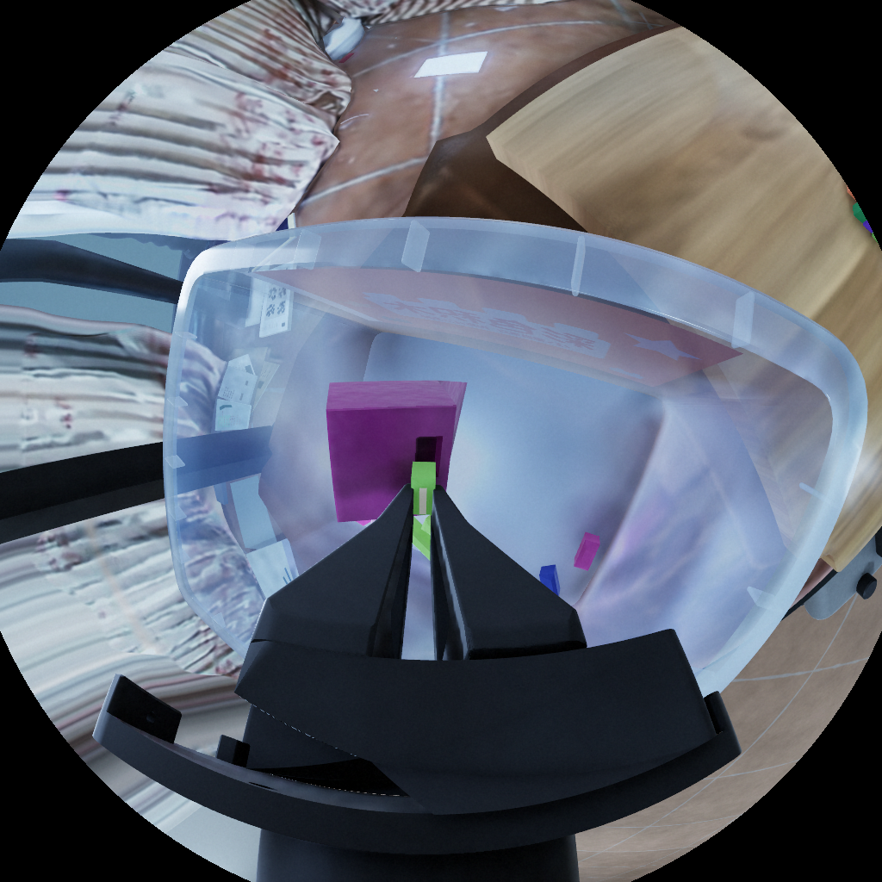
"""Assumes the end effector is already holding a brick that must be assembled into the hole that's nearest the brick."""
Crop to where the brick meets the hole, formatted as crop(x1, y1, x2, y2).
crop(360, 410, 480, 530)
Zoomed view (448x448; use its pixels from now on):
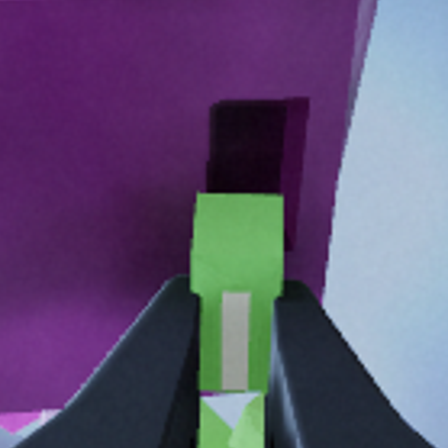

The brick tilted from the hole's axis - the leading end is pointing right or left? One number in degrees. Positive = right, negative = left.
+13

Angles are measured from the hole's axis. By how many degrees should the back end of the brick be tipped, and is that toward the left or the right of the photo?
13°, toward the right.

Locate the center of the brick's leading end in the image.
(238, 263)

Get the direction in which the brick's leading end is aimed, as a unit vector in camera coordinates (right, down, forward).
[-0.02, -0.50, 0.87]

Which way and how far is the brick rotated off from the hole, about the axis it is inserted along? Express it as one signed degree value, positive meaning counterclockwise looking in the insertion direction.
+3°

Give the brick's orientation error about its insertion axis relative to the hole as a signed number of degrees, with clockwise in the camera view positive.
-3°

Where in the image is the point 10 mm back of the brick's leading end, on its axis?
(235, 329)

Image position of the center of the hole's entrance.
(254, 179)

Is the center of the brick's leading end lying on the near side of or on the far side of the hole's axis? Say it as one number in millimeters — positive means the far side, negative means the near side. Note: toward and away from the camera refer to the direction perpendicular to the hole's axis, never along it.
+6

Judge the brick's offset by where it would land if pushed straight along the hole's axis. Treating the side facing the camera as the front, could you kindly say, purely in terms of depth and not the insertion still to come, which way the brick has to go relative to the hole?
Toward the front

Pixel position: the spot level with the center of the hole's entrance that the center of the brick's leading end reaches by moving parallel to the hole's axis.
(229, 240)

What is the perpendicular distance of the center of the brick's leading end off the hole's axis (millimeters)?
7 mm

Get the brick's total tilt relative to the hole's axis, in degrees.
14 degrees
